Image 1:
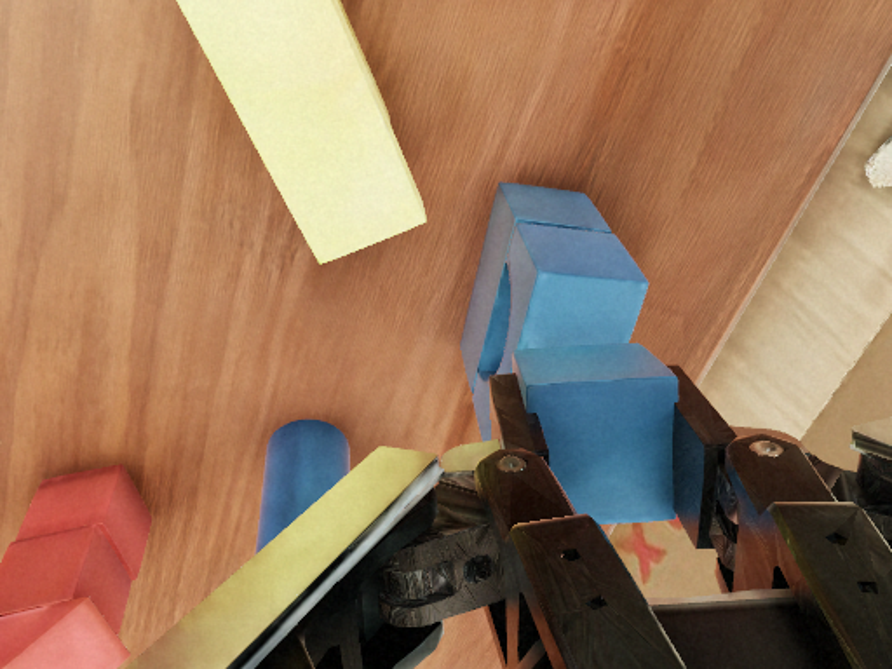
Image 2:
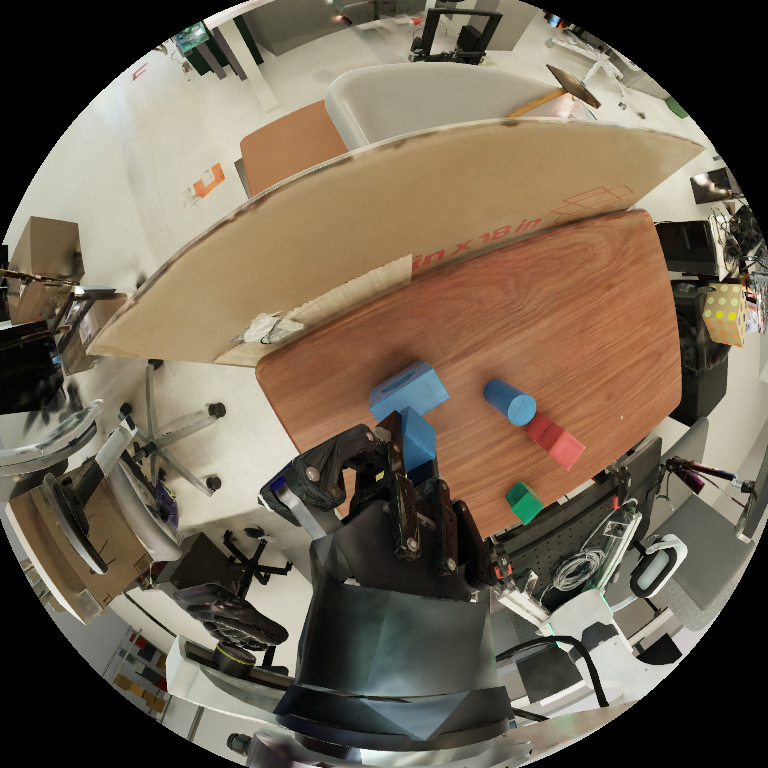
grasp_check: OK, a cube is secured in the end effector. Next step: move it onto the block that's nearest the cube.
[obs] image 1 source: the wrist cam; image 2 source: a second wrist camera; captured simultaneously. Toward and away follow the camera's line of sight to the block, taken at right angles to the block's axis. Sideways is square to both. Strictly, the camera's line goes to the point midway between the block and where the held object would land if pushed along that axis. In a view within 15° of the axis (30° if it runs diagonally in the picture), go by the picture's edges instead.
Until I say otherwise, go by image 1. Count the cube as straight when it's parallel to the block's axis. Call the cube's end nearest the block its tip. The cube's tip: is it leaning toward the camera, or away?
away
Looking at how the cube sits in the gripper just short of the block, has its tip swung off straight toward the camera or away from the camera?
Its tip has swung 21° away from the camera.
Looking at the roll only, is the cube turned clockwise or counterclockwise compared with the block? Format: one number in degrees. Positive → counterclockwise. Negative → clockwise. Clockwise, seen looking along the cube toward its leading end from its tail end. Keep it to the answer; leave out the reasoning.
12
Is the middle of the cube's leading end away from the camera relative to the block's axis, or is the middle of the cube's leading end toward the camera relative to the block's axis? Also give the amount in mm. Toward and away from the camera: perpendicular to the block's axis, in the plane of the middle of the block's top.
Toward, 11 mm
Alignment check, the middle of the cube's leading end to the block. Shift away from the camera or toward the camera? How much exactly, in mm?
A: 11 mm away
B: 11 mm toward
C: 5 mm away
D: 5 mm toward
A
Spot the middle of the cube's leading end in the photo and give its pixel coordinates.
(576, 408)
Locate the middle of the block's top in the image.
(563, 378)
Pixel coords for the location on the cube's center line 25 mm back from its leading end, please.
(600, 447)
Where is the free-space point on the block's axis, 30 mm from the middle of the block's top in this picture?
(595, 453)
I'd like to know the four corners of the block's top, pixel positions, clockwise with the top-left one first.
(538, 270), (651, 283), (585, 467), (486, 461)
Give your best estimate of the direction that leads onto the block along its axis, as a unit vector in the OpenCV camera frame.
[-0.12, -0.53, 0.84]
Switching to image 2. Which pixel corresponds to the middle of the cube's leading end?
(408, 427)
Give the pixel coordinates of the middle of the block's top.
(410, 403)
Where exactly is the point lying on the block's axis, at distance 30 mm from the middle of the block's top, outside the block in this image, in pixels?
(415, 416)
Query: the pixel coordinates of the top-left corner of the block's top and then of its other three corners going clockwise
(368, 408), (433, 367), (451, 397), (388, 436)
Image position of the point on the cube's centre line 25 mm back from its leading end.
(404, 452)
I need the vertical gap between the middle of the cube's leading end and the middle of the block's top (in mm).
26 mm
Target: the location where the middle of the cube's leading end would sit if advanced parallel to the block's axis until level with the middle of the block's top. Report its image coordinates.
(404, 415)
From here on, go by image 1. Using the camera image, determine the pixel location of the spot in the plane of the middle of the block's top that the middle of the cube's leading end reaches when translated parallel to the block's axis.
(550, 346)
